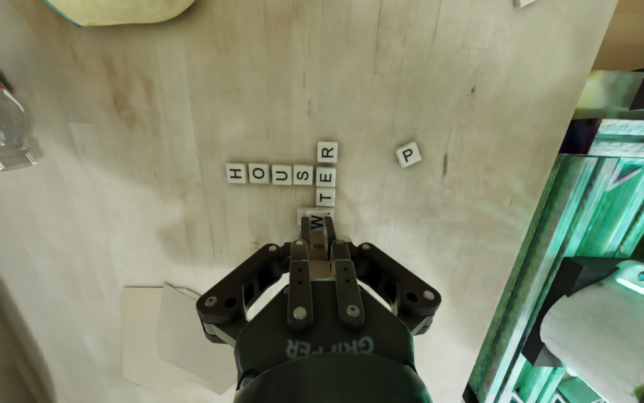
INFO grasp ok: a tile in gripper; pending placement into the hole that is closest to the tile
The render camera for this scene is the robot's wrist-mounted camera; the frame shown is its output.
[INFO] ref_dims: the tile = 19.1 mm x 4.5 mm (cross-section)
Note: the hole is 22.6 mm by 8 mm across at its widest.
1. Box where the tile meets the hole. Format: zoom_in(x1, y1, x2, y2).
zoom_in(260, 180, 360, 280)
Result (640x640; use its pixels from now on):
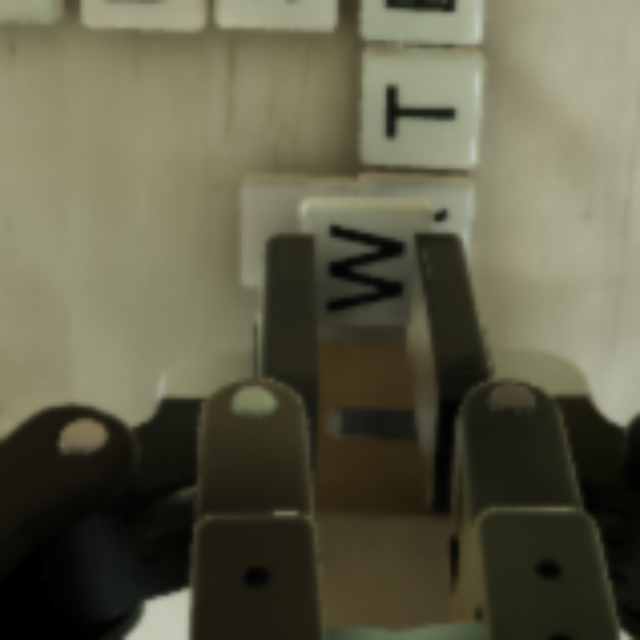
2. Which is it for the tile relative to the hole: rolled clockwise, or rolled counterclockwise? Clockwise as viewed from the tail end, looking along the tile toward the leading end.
counterclockwise
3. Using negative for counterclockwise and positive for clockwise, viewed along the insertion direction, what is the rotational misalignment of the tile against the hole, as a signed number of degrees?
-5.4°
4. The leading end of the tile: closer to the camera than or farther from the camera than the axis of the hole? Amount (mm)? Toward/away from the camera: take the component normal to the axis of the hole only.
farther, 0.3 mm
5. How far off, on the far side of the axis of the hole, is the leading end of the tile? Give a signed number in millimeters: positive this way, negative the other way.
0.3
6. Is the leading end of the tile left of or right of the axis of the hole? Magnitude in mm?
left, 8.0 mm
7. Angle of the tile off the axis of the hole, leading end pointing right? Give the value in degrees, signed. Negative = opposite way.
0.1
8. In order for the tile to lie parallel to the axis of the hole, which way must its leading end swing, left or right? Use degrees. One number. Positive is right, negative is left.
-0.1
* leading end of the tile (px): (363, 320)
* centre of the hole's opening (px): (412, 424)
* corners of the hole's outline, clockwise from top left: (339, 408), (484, 414), (487, 441), (337, 435)
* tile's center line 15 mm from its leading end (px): (366, 228)
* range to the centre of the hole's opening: 20.6 cm
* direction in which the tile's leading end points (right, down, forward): [-0.04, 0.94, 0.34]
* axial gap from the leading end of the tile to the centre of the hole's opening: 17.0 mm
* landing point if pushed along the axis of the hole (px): (359, 421)
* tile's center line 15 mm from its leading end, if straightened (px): (367, 227)
